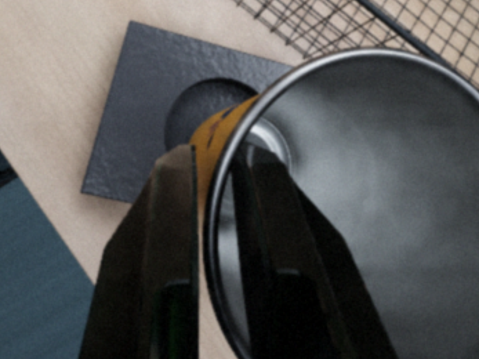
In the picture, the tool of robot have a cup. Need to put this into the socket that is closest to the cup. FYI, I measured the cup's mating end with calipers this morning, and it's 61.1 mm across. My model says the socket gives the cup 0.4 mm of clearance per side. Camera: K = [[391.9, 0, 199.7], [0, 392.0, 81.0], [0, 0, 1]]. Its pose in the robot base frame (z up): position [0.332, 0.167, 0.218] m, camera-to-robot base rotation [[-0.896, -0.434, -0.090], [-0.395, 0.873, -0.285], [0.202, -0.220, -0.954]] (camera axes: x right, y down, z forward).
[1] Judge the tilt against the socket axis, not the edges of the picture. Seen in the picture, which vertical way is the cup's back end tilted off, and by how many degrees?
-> Down, 8°
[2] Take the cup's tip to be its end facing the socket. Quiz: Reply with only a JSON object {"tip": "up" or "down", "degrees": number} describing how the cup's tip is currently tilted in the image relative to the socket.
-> {"tip": "up", "degrees": 8}
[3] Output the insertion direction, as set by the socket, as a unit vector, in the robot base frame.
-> [0.00, 0.00, -1.00]
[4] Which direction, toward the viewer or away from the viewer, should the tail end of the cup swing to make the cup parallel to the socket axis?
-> away
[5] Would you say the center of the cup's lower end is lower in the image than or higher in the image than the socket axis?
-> lower
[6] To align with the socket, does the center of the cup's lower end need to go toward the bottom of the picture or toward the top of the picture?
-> up
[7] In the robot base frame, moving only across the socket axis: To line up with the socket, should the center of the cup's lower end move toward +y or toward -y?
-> -y
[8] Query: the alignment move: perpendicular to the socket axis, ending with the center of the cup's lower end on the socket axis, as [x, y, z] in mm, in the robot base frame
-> [13.3, -11.5, 0.0]
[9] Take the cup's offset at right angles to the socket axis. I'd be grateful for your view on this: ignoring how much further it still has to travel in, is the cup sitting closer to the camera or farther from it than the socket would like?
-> farther
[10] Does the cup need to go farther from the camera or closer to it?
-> Closer to the camera, by 4 mm.
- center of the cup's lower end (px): [239, 166]
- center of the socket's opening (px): [223, 135]
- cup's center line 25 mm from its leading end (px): [256, 173]
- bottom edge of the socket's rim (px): [234, 195]
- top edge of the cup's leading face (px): [230, 109]
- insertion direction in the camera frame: [-0.20, 0.22, 0.95]
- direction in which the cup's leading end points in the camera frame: [-0.20, 0.08, 0.98]
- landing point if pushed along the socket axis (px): [237, 166]
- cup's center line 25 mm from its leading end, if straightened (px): [256, 165]
